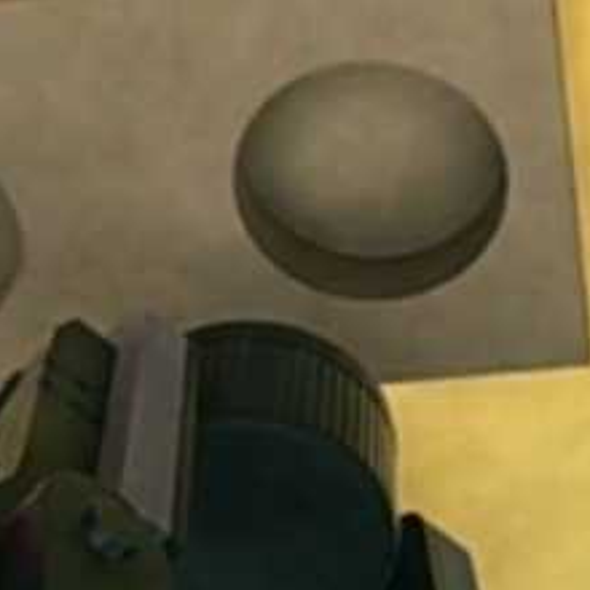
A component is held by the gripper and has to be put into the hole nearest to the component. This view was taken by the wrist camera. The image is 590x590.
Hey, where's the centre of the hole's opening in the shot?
[369, 185]
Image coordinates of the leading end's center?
[253, 441]
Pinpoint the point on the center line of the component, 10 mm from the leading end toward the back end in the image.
[247, 500]
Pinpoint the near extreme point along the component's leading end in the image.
[266, 318]
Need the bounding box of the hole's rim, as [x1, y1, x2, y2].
[233, 60, 508, 301]
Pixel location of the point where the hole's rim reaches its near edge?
[386, 61]
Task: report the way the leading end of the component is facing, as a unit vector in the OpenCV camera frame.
[0.05, -0.44, 0.90]
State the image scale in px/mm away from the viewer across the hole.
7.4
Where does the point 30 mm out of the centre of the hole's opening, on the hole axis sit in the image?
[357, 329]
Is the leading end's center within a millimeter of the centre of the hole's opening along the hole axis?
no
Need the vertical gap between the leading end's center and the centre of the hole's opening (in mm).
32.6 mm
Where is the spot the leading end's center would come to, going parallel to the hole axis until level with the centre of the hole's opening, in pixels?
[280, 275]
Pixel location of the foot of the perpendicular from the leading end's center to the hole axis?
[355, 344]
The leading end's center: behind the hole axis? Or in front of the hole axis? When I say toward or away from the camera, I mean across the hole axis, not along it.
behind
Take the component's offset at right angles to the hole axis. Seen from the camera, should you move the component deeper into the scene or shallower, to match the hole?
Shallower
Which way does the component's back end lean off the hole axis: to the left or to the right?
right
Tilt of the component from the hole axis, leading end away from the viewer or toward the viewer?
away
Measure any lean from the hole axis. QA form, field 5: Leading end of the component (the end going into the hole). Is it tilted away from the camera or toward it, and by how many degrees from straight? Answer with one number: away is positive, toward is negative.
2.9°
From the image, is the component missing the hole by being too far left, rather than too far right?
Yes
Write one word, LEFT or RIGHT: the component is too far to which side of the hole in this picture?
LEFT
